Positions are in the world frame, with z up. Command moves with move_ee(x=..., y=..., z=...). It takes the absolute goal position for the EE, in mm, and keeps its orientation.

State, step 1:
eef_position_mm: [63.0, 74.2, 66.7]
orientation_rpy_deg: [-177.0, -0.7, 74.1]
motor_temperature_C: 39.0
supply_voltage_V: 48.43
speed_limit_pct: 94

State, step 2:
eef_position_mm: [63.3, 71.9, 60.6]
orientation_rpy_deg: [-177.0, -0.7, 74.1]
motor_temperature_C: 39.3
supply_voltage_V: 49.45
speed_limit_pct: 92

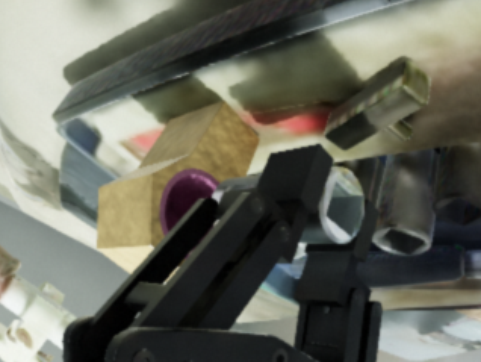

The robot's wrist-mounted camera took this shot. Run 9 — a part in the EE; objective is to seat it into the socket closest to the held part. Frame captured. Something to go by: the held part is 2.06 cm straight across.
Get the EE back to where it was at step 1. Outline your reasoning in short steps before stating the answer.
Now at [63.3, 71.9, 60.6]
Move by [-0.3, 2.3, 6.1]
x: 63.3 - 0.3 = 63.0
y: 71.9 + 2.3 = 74.2
z: 60.6 + 6.1 = 66.7
Final answer: move_ee(x=63.0, y=74.2, z=66.7)
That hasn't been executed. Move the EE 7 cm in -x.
move_ee(x=-6.7, y=71.9, z=60.6)
